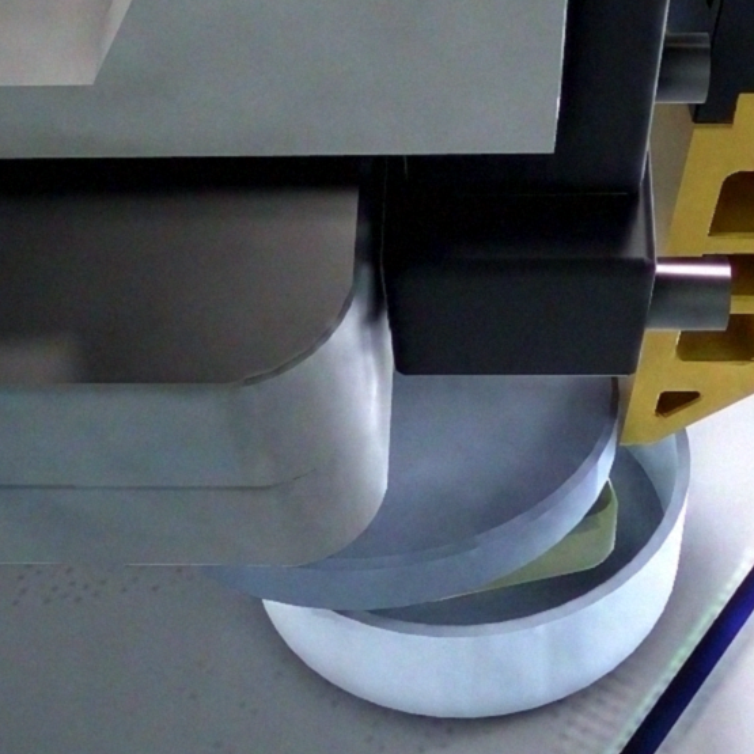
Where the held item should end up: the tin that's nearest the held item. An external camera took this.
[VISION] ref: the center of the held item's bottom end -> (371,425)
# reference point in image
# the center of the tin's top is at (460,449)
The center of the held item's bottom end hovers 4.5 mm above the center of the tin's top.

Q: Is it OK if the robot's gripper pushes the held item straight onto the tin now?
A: Not yet. Swing the held item's back end 5° toward the viewer, pivoting on its leading end. Shift the held item 12 mm to the right and 2 mm toward the viewer. Then guide it straight on.
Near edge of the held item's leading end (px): (381,609)
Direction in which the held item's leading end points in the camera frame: [0.05, 0.74, 0.67]
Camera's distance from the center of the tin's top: 18.6 cm
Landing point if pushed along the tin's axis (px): (374,447)
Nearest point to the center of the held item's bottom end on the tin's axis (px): (459,427)
